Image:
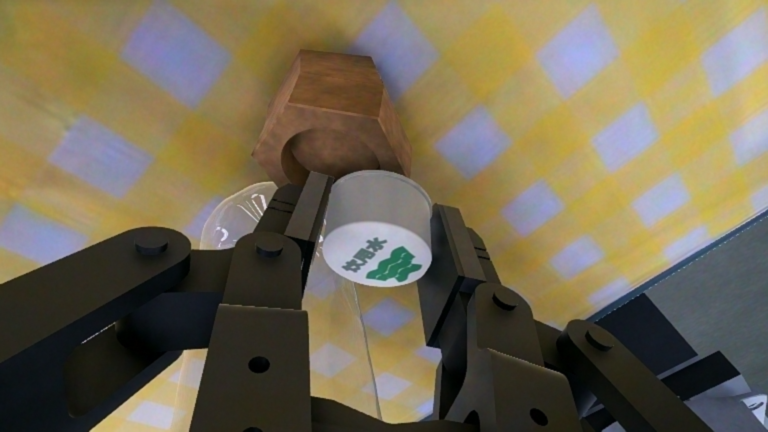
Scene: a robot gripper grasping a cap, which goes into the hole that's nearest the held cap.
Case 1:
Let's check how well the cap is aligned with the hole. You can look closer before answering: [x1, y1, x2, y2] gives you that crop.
[230, 0, 610, 380]
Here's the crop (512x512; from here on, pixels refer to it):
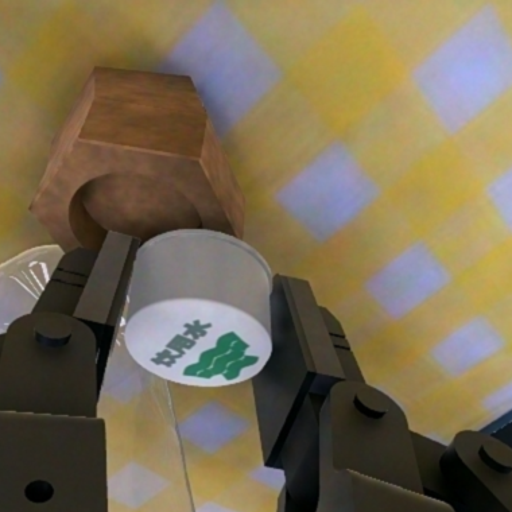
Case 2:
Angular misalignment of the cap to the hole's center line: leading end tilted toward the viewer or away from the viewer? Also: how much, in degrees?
toward, 1 degree
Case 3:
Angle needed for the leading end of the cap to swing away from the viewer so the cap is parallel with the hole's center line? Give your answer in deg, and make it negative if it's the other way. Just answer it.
1
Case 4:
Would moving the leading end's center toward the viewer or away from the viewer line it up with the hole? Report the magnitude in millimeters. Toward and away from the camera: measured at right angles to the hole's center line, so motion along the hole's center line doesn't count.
away, 3.2 mm
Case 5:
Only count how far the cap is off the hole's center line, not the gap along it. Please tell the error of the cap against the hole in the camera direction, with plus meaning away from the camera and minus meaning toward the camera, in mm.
-3.2 mm
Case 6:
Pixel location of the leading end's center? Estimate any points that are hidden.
[200, 280]
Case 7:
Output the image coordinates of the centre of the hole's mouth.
[135, 227]
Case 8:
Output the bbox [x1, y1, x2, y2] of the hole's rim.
[68, 172, 202, 273]
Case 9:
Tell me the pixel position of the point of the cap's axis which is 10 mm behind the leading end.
[196, 316]
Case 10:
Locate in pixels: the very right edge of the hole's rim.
[202, 240]
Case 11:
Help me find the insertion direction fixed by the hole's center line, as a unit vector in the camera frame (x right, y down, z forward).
[0.09, -0.76, 0.65]
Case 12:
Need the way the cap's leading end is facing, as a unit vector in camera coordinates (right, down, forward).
[0.09, -0.77, 0.63]
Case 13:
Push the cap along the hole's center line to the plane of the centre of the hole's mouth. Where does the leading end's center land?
[207, 231]
